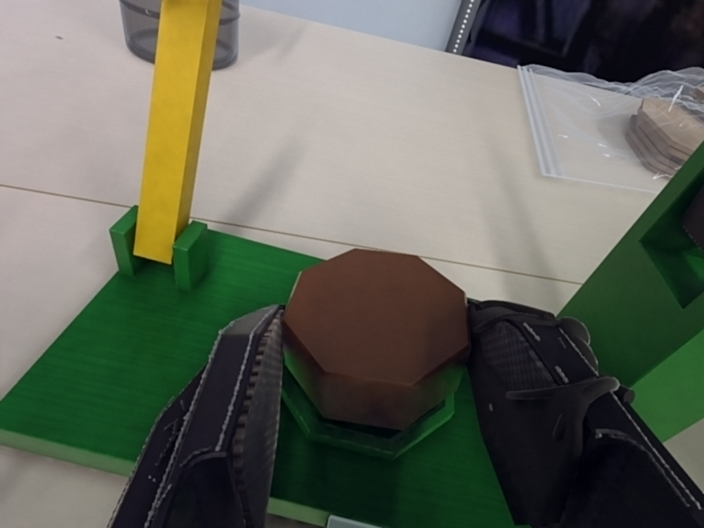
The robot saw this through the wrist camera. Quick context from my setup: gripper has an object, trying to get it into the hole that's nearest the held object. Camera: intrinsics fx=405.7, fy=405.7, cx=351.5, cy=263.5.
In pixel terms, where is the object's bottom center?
(373, 350)

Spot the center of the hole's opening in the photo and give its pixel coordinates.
(366, 355)

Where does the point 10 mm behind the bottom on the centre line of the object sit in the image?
(375, 326)

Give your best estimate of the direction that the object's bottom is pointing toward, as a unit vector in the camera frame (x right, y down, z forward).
[-0.03, 0.77, 0.64]

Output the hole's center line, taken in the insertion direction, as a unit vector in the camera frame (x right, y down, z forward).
[-0.20, 0.72, 0.66]

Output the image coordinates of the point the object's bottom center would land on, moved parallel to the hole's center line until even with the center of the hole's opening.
(364, 371)

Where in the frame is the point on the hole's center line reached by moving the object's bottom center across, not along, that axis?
(375, 334)

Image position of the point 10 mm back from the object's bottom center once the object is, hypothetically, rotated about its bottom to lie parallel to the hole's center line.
(382, 327)

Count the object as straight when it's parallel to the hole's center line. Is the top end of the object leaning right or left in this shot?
Left.

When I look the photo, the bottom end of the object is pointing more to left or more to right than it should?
right

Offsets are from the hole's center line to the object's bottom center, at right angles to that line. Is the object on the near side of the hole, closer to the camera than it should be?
Yes
